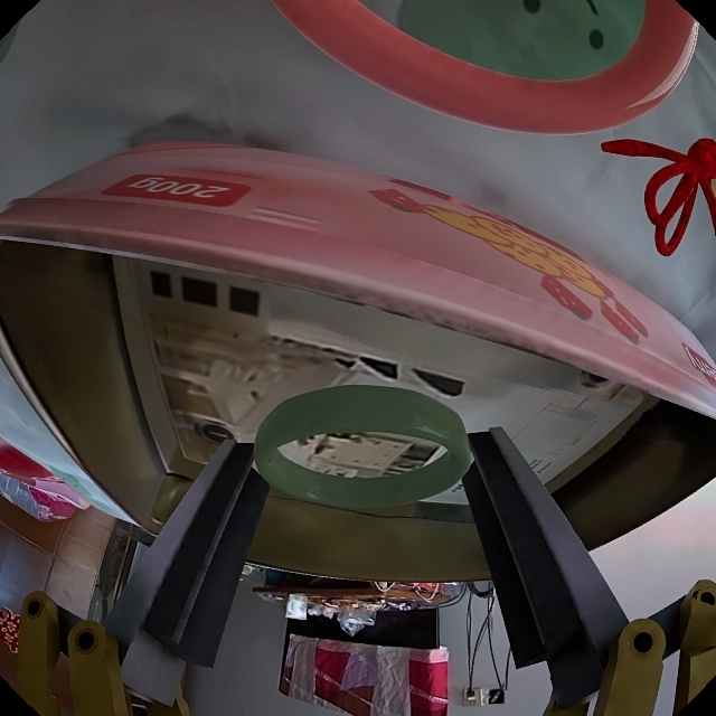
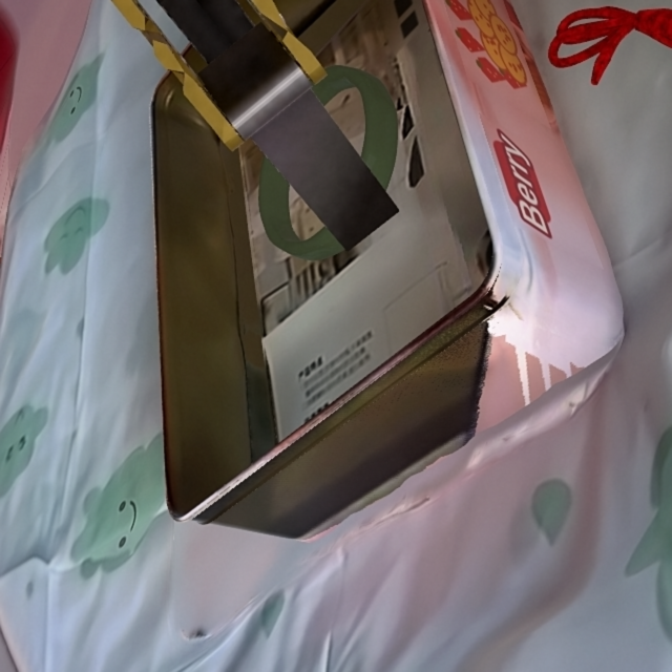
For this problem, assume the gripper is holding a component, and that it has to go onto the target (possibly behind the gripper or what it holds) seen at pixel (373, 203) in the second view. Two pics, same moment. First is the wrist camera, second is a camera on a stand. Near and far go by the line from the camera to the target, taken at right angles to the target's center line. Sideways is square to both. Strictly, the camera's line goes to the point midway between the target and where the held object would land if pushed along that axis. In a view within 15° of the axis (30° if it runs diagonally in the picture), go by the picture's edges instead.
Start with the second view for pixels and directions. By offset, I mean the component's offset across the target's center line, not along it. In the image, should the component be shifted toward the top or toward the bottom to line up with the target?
Toward the bottom
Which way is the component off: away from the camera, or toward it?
away
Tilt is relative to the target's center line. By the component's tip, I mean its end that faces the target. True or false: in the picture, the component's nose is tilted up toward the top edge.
True
